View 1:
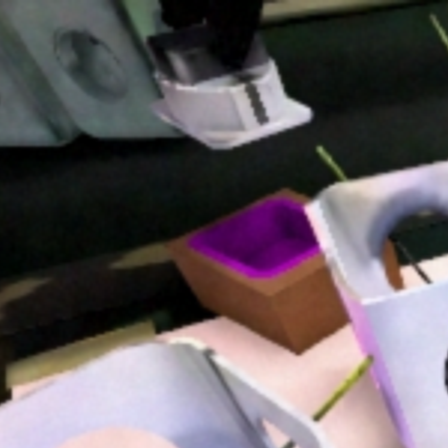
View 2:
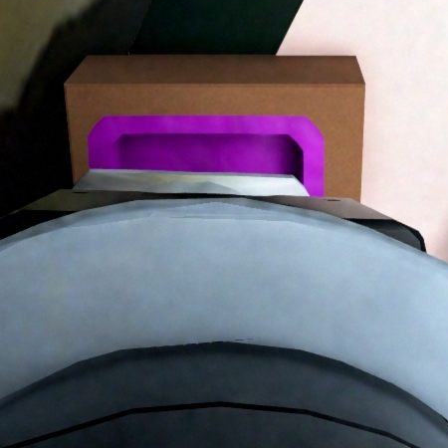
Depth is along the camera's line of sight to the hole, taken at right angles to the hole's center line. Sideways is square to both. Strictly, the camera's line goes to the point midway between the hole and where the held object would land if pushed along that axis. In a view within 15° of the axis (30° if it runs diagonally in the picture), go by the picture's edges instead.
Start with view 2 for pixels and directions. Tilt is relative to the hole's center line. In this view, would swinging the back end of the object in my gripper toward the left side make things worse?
No
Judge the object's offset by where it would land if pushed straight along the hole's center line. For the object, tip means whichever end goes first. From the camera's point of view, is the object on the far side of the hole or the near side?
The near side
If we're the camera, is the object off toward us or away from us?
toward us
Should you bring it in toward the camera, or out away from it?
Out away from it
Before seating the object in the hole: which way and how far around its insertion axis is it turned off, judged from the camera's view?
clockwise 4°
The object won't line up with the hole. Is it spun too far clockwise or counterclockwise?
It's spun 4° too far clockwise.
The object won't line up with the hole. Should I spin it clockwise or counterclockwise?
Spin it 4° counterclockwise.
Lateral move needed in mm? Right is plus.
2.1 mm
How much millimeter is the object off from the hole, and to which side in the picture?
2.1 mm to the left
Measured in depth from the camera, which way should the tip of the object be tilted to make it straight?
Toward the camera
